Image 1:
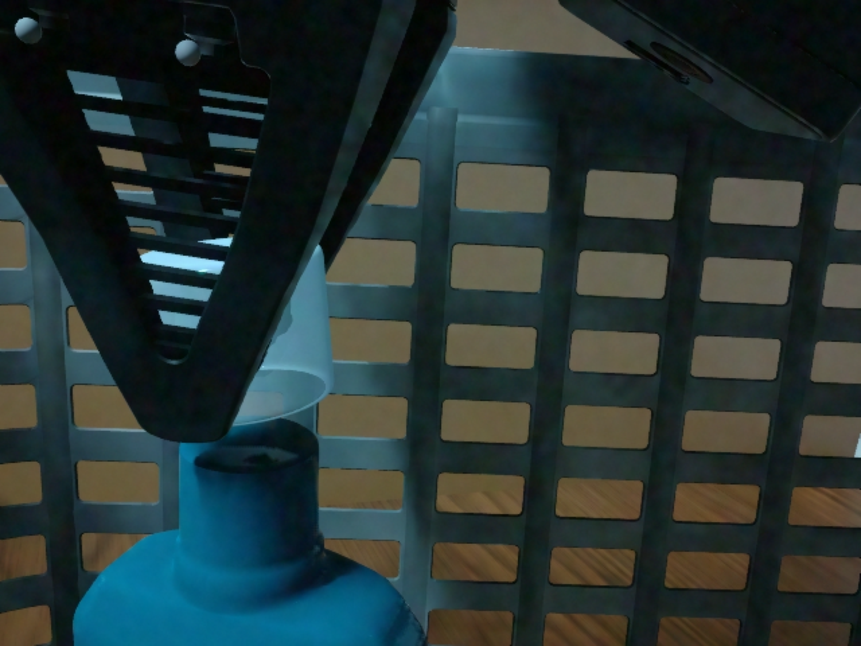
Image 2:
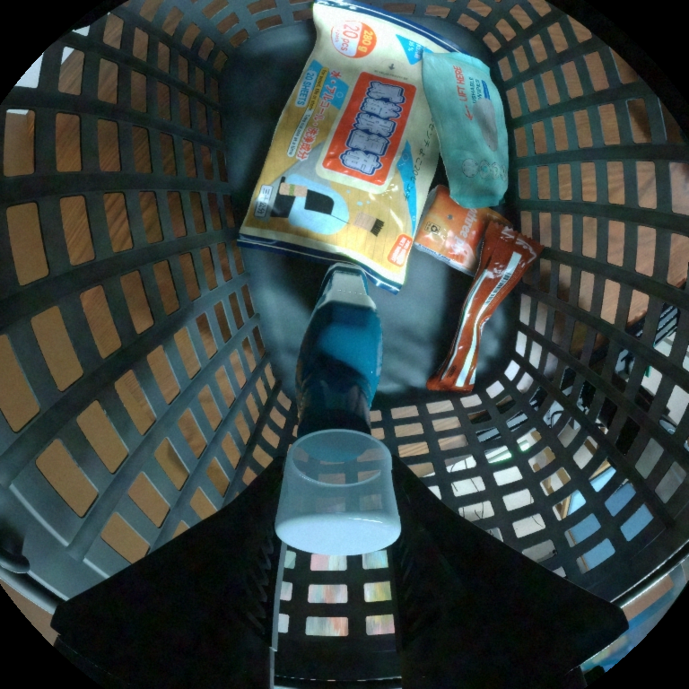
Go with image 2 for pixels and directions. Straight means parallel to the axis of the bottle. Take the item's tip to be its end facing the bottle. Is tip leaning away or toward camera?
toward
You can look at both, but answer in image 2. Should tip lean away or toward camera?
away
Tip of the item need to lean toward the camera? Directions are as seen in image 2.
No
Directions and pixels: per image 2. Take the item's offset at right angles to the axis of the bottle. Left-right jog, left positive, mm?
1.9 mm
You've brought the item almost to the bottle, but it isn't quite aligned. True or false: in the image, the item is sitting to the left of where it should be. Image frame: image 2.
False
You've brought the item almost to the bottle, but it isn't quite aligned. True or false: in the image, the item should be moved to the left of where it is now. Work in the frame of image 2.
True
